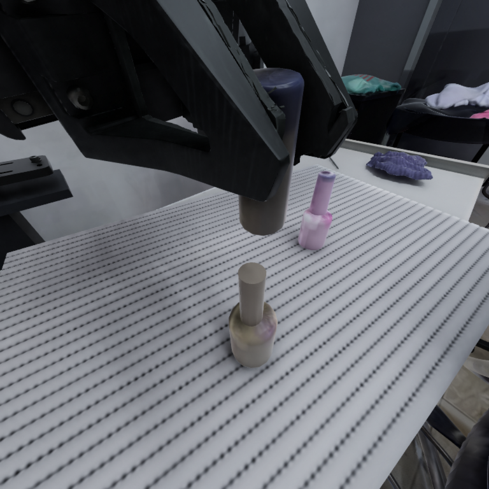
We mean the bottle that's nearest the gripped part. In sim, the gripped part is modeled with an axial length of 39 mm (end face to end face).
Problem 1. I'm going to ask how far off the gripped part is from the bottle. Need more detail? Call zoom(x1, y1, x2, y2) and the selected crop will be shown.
zoom(190, 190, 340, 340)
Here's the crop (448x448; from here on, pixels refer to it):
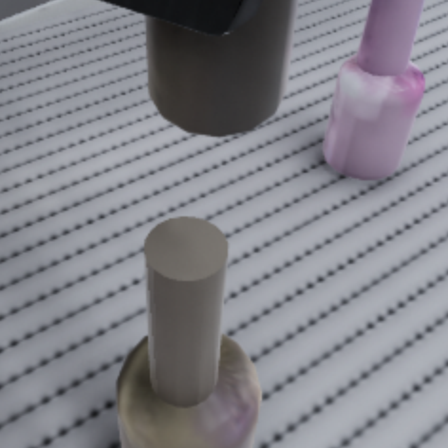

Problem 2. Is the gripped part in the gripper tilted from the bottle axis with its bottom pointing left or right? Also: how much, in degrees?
1° right

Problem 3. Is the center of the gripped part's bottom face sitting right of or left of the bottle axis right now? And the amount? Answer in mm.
3.0 mm right

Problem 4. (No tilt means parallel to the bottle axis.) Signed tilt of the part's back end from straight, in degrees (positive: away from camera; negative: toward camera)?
-11°

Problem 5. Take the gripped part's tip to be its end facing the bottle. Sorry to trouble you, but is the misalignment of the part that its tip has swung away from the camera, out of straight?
Yes

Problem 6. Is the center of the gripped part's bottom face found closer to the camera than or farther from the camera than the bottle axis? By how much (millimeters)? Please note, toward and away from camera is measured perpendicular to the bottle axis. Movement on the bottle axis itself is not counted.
1.9 mm farther

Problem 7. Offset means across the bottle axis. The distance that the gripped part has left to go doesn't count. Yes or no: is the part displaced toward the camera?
No

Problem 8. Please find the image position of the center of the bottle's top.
(186, 247)

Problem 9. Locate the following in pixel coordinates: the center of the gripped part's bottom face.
(216, 89)

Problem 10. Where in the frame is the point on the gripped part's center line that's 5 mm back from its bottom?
(217, 56)

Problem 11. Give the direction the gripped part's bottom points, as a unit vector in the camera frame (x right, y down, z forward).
[0.04, 0.62, 0.79]

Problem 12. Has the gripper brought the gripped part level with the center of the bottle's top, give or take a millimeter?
no

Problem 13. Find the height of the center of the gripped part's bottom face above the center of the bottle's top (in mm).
25.1

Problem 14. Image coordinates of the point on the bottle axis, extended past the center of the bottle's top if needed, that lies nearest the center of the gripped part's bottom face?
(189, 98)

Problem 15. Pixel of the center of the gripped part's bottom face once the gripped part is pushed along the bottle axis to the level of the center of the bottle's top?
(207, 237)
